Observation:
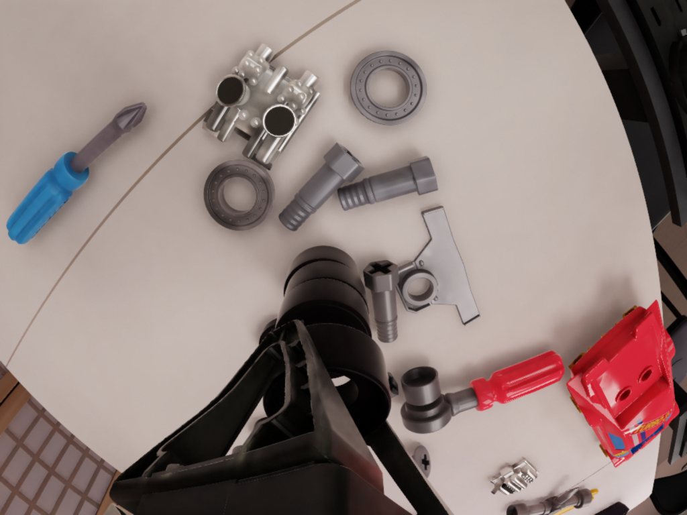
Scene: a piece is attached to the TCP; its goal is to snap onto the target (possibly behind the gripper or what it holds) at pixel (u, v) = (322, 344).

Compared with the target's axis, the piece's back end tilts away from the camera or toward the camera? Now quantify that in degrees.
Away, 4.8 degrees
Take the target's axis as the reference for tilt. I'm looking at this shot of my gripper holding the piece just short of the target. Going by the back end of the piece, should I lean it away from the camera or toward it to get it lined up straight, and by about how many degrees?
Toward the camera, 4.8°
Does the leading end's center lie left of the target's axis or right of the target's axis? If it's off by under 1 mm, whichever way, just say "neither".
Right
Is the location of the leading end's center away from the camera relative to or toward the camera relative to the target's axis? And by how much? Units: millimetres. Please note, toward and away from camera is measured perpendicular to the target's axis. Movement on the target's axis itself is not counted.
Toward, 4.7 mm
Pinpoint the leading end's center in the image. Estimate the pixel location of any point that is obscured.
(327,365)
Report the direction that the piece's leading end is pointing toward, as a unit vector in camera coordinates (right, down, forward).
[-0.02, -0.45, 0.89]
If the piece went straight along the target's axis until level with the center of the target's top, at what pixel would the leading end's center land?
(328,336)
